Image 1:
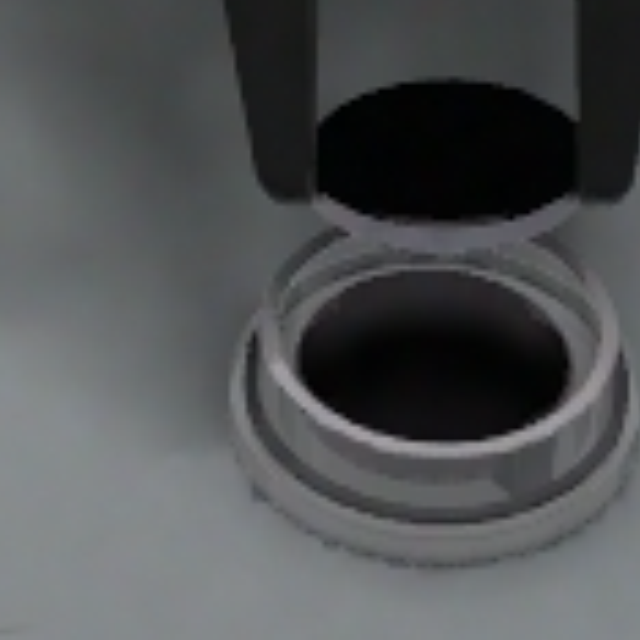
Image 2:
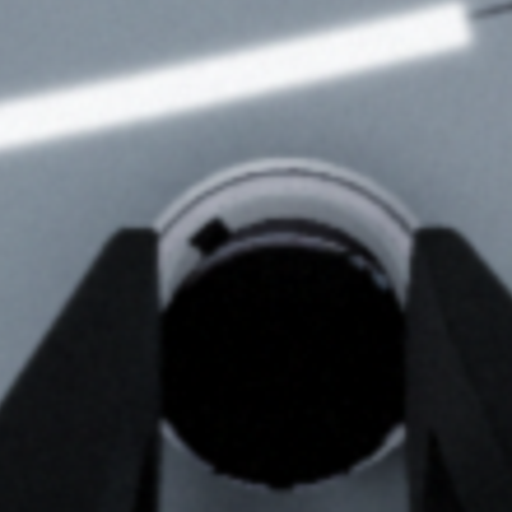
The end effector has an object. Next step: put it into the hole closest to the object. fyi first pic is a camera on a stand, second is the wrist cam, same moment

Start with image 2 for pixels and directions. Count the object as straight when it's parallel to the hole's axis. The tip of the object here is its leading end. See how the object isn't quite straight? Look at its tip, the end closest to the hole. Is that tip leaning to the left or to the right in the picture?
Left
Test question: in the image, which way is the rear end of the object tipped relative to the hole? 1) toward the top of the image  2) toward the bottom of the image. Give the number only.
2
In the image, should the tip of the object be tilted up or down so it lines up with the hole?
down
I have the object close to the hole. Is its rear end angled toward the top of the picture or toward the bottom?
Bottom
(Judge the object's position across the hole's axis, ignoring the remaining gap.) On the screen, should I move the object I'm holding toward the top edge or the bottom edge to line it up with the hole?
top
